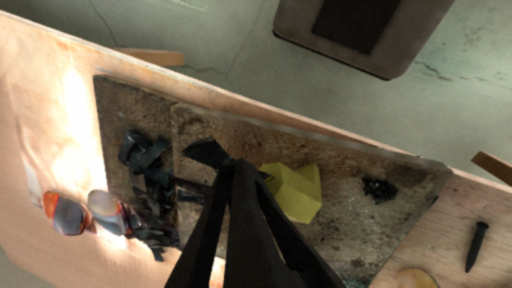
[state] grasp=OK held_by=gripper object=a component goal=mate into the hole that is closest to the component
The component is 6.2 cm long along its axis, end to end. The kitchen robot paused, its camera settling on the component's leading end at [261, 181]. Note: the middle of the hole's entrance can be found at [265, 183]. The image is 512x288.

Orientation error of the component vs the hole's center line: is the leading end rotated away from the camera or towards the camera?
away
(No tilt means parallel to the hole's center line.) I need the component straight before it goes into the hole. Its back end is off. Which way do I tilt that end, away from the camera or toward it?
Away from the camera.
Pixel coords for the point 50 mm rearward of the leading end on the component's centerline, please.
[210, 153]
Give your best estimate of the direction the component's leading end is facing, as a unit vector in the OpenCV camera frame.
[0.56, 0.43, 0.71]
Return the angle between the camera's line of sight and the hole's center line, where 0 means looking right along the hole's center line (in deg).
52°
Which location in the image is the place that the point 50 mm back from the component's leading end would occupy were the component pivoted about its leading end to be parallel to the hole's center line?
[199, 148]
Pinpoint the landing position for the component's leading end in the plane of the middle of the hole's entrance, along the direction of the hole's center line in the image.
[265, 182]
